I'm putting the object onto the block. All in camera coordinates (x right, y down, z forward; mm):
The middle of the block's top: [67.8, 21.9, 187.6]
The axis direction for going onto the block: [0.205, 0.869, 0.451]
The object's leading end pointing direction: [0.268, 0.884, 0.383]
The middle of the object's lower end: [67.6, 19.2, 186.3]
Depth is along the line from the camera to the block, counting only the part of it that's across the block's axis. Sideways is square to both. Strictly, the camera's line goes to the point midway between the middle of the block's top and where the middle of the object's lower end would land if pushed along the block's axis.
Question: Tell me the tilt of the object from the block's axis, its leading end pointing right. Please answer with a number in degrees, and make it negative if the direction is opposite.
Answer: 5

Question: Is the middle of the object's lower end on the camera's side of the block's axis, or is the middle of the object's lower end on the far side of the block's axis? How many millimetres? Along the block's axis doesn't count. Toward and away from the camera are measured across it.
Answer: 0 mm

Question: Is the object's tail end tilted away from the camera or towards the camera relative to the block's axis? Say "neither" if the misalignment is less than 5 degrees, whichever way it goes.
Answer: neither
